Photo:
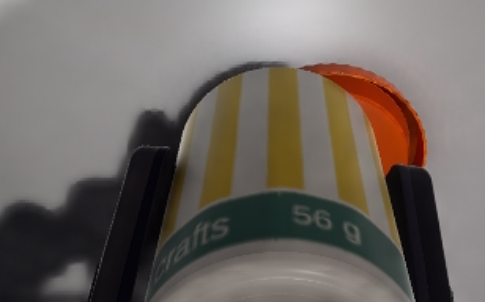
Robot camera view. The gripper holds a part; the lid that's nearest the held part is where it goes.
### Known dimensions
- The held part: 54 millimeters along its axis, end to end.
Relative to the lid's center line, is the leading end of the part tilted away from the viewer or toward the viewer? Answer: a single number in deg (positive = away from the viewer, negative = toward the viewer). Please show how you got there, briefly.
If it were straight, the part would be seen about 37° from end-on
It's seen about 30° from end-on
Its tail end leans 37 - 30 = 7° toward the viewer, so its leading end points away from the viewer
Answer: 7
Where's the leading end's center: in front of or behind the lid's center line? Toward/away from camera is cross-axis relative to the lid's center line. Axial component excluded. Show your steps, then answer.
Leading end at (278, 159), lid at (327, 164)
Gap along the axis ≈ 7.2 mm
Pushed straight on, it lands at (277, 141)
Its miss has a component of 27.3 px toward the viewer
Scale that way ≈ 3.26 px/mm
Offset = 27.3 / 3.26 = 8.4 mm
Answer: In front
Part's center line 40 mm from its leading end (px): (279, 295)
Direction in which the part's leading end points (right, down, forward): [0.00, -0.29, 0.96]
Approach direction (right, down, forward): [-0.02, -0.40, 0.92]
